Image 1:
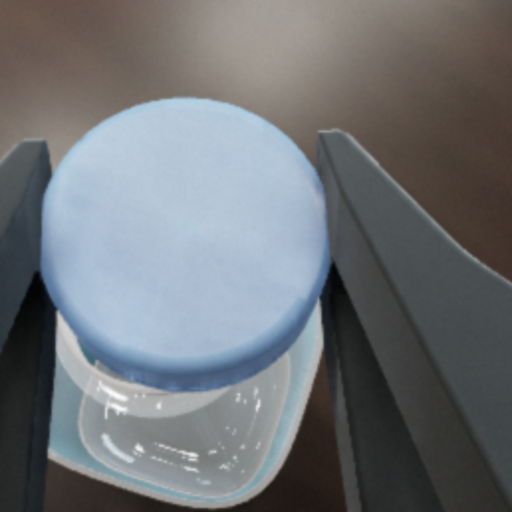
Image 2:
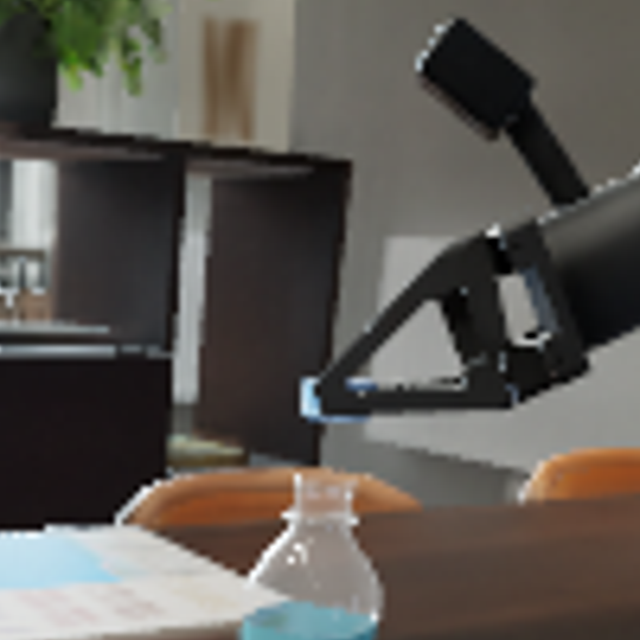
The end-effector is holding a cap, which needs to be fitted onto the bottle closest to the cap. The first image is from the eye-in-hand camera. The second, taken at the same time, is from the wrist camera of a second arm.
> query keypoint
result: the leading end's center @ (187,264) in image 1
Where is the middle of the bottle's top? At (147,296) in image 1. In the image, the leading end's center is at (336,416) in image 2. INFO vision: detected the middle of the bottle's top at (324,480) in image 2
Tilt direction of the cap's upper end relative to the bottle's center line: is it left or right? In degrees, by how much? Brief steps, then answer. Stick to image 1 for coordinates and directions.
Leading end at (187,264)
10 mm back along its center line: (185,242)
If it were straight, that would be at (184,243)
The difference has a component of 1.1 px right
At about 9.47 px/mm, that's 1.1 / 9.47 = 0.1 mm
Its upper end leans asin(0.1 / 10) = 1° that way, so its leading end points left
=> Right, 1°

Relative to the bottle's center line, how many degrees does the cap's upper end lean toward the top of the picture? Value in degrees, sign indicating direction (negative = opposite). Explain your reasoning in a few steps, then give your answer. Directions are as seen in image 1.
Leading end at (187,264)
10 mm back along its center line: (185,242)
If it were straight, that would be at (184,243)
The difference has a component of 0.5 px toward the top of the picture
At about 8.91 px/mm, that's 0.5 / 8.91 = 0.1 mm
Its upper end leans asin(0.1 / 10) = 1° that way, so its leading end points toward the bottom of the picture
=> 1

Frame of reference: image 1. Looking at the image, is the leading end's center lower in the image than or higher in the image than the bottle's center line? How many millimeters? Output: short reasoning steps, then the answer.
Leading end at (187,264), bottle at (147,296)
Gap along the axis ≈ 27.1 mm
Pushed straight on, it lands at (194,307)
Its miss has a component of 10.1 px toward the bottom of the picture
Scale that way ≈ 6.81 px/mm
Offset = 10.1 / 6.81 = 1.5 mm
=> Lower, 1.5 mm

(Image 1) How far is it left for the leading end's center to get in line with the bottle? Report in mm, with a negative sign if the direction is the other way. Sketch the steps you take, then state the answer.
Leading end at (187,264), bottle at (147,296)
Gap along the axis ≈ 27.1 mm
Pushed straight on, it lands at (194,307)
Its miss has a component of 47.4 px right
Scale that way ≈ 7.19 px/mm
Offset = 47.4 / 7.19 = 6.6 mm
=> 6.6
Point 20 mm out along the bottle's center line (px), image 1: (135,265)
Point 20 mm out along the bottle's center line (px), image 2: (329,434)
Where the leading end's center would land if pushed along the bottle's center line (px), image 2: (329,478)

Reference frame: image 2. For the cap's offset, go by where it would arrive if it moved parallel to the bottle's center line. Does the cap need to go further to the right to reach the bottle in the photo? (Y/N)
N

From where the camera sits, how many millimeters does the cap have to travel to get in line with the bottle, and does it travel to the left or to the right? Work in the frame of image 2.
2.1 mm, to the left
